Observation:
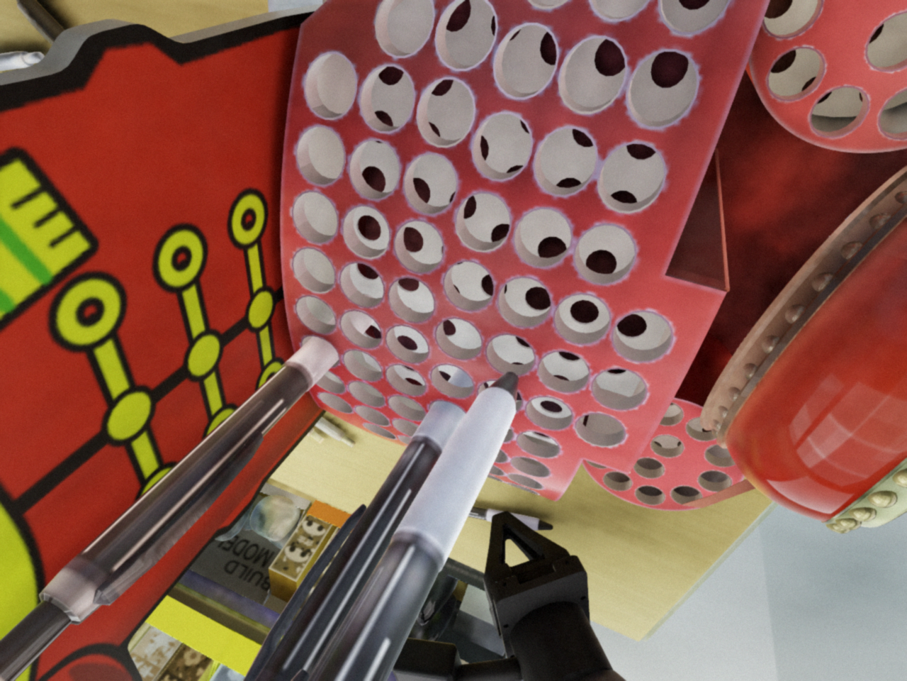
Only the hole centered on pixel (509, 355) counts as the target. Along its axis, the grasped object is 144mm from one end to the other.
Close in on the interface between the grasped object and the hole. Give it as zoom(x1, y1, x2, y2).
zoom(420, 330, 620, 530)
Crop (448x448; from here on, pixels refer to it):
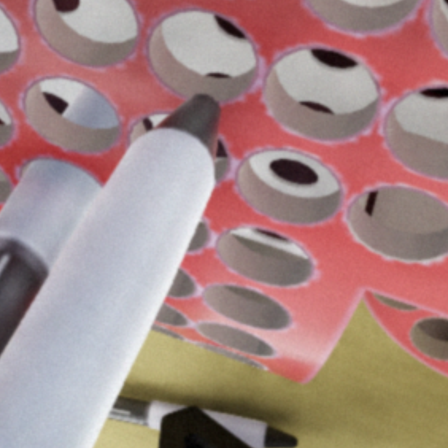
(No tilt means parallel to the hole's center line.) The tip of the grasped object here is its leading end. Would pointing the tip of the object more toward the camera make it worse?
No
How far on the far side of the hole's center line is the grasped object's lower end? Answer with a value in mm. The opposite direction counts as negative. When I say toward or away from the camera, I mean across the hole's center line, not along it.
4.3
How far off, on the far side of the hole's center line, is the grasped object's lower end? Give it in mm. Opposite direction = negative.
4.3
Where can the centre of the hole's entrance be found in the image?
(201, 56)
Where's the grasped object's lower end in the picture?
(206, 102)
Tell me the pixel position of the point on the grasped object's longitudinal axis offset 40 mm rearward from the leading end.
(77, 341)
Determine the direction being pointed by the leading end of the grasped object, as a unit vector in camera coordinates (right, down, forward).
[0.38, -0.50, 0.78]
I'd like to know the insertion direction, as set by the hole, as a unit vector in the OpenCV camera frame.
[0.35, -0.55, 0.76]
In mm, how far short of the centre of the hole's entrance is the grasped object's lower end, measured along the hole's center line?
2.2 mm
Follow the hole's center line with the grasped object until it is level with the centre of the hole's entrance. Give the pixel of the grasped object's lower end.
(211, 91)
